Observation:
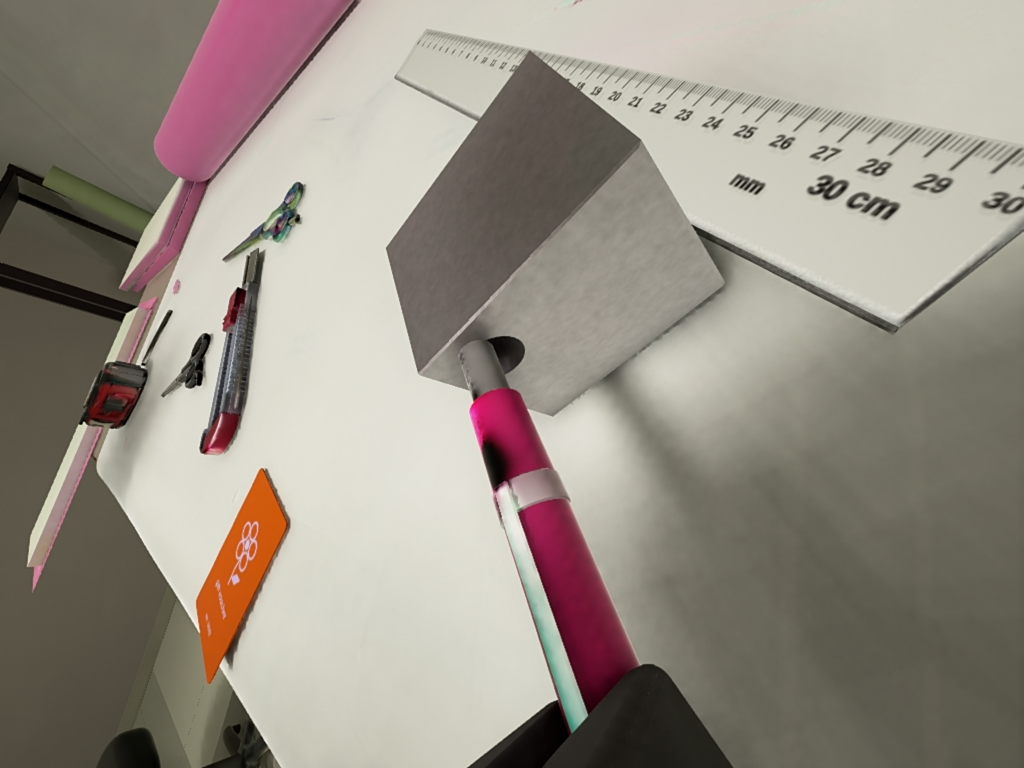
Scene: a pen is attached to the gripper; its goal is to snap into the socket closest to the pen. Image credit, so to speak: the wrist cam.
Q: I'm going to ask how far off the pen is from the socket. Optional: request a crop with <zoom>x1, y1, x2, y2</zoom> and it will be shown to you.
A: <zoom>380, 270, 640, 530</zoom>
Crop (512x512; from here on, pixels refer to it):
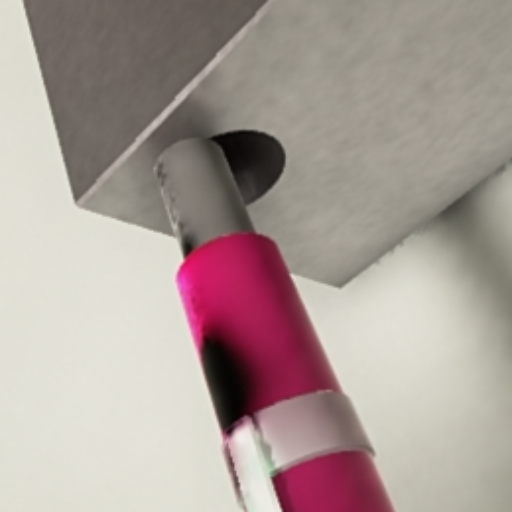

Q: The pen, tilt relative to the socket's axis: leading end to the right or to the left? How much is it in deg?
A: 0 deg

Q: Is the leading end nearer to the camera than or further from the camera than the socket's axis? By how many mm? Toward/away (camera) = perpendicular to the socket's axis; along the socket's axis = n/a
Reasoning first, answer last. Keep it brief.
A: Leading end at (187, 159), socket at (227, 175)
Gap along the axis ≈ 0.2 mm
Pushed straight in, it lands at (187, 158)
Its miss has a component of 30.0 px nearer to the camera
Scale that way ≈ 6.31 px/mm
Offset = 30.0 / 6.31 = 4.8 mm
So: 4.8 mm nearer
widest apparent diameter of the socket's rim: 125 px
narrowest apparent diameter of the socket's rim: 77 px
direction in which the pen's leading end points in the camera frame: [-0.32, -0.75, 0.58]
